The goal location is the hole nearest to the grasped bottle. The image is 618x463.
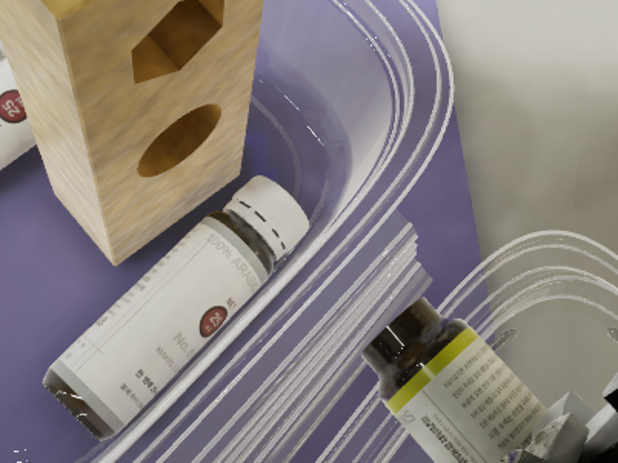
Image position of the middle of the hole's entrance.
[180, 140]
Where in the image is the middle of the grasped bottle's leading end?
[392, 325]
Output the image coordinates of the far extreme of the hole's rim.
[192, 153]
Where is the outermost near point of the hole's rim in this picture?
[167, 127]
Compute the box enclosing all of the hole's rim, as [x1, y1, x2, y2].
[137, 103, 221, 177]
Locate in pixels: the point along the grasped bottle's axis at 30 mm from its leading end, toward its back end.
[491, 436]
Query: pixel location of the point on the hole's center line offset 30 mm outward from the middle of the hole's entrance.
[262, 234]
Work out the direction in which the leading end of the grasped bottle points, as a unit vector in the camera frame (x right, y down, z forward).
[-0.66, -0.71, 0.25]
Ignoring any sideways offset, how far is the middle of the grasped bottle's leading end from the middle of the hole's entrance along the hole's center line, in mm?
65.7 mm
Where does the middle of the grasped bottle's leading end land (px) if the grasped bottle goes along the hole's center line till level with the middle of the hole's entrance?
[197, 107]
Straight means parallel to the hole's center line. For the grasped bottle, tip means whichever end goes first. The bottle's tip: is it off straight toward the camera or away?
Away, by 2°.
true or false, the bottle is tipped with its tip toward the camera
false
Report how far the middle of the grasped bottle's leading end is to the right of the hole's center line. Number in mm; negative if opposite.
8.0
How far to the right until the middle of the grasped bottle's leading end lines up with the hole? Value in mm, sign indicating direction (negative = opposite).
-8.0
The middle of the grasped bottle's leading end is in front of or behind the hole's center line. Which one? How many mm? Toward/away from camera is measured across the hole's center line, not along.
in front, 9.9 mm
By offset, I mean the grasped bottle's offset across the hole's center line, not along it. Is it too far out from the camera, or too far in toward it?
Too far in toward the camera, 9.9 mm.
